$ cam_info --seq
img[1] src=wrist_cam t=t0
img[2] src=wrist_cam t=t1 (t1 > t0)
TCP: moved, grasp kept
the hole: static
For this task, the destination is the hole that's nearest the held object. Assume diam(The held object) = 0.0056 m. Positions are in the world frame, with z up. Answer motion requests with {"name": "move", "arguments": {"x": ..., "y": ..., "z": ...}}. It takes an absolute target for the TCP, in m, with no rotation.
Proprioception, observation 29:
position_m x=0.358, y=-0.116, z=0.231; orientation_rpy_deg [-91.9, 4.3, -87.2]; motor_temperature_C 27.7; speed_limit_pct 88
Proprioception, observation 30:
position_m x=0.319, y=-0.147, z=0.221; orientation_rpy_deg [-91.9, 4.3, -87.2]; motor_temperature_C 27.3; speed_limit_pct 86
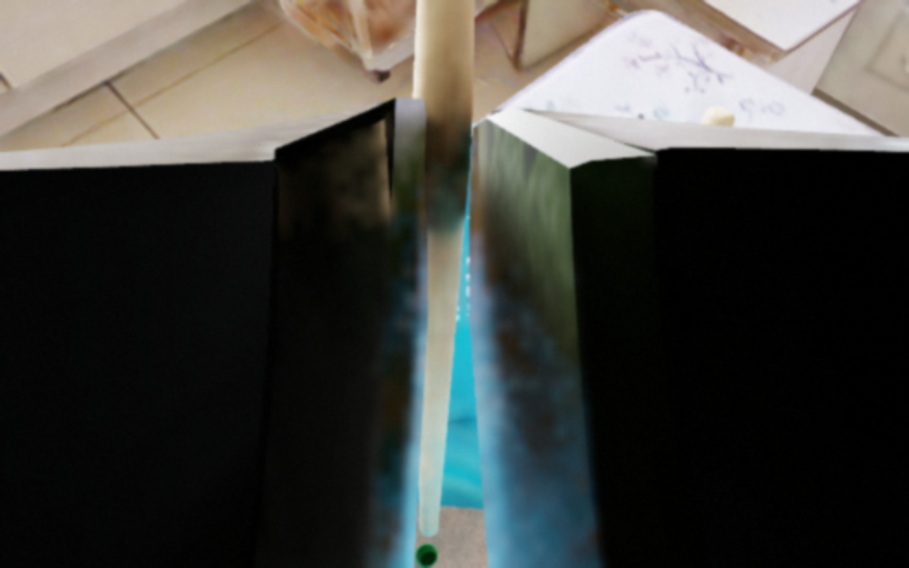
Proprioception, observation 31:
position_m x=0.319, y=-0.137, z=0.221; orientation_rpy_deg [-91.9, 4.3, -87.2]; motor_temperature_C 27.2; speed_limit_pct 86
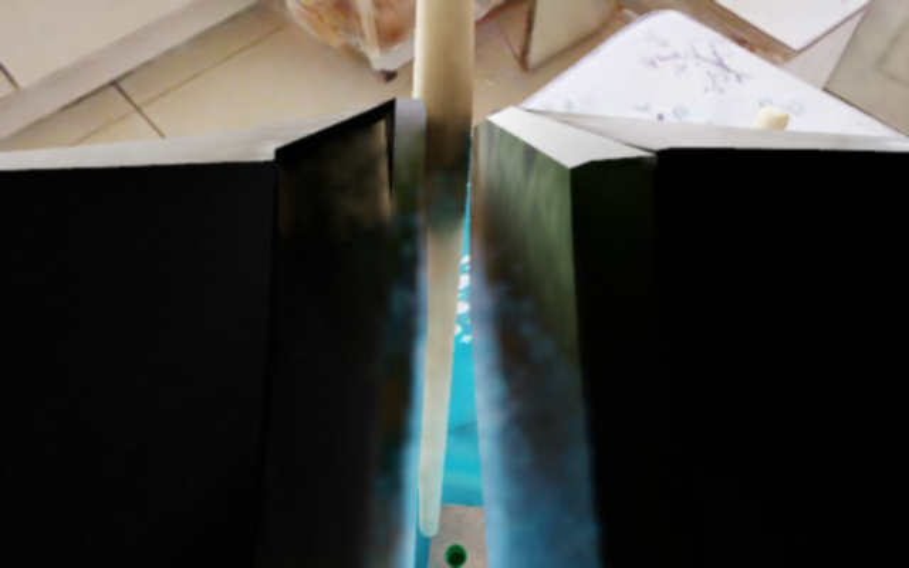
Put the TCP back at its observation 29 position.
{"name": "move", "arguments": {"x": 0.358, "y": -0.116, "z": 0.231}}
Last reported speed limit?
86%
